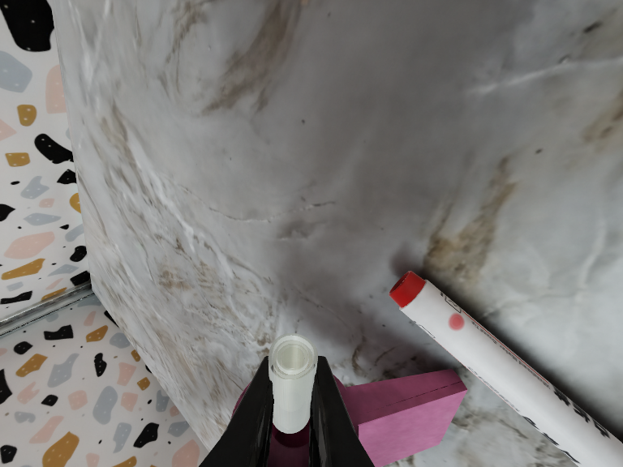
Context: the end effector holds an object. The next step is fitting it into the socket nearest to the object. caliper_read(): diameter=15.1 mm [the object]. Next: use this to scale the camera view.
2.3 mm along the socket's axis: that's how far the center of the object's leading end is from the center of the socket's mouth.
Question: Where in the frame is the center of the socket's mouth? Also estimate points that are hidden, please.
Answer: [294, 417]
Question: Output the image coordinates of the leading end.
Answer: [290, 409]
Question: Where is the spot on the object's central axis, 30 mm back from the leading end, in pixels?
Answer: [292, 365]
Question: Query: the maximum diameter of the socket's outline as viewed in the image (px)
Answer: 55 px
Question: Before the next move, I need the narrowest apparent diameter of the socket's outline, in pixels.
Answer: 50 px
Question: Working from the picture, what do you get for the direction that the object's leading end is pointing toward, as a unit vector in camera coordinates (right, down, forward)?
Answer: [-0.06, 0.83, 0.55]
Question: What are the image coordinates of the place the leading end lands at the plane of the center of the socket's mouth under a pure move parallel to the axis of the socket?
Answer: [290, 413]
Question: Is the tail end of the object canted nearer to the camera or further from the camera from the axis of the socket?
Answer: nearer
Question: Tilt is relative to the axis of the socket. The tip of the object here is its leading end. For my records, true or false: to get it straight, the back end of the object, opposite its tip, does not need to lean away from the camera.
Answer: False
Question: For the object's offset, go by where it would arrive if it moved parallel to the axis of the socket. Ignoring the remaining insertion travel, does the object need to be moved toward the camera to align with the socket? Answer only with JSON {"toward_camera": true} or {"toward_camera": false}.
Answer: {"toward_camera": true}
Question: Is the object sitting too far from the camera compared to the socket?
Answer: Yes
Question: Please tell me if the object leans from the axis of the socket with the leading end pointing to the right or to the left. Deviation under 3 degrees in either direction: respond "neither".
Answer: neither
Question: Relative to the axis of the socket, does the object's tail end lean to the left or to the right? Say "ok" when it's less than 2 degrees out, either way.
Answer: ok
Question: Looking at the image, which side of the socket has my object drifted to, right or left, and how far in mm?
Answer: Left, 1.5 mm
